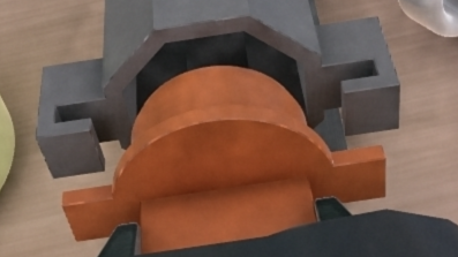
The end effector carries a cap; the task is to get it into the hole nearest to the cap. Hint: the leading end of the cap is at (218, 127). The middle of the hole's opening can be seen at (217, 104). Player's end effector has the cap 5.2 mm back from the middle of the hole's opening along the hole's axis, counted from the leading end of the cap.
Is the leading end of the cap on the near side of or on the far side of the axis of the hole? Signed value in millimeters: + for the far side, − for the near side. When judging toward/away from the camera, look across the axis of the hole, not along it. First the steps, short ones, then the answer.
Leading end at (218, 127), hole at (217, 104)
Gap along the axis ≈ 5.2 mm
Pushed straight in, it lands at (216, 111)
Its miss has a component of 6.1 px to the far side
Scale that way ≈ 3.16 px/mm
Offset = 6.1 / 3.16 = 1.9 mm
=> +1.9
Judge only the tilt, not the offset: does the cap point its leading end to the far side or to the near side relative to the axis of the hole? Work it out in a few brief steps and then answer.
If it were straight, the cap would be seen about 46° from end-on
It's seen about 44° from end-on
Its back end leans 46 - 44 = 2° to the near side, so its leading end points to the far side
=> Far side
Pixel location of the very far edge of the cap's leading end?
(224, 182)
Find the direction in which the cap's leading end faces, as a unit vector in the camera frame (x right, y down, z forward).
[-0.07, -0.68, 0.73]
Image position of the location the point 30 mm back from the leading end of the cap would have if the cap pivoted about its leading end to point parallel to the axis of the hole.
(229, 236)
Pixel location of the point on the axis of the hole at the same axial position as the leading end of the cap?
(219, 121)
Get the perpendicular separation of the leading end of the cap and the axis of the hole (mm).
2.0 mm
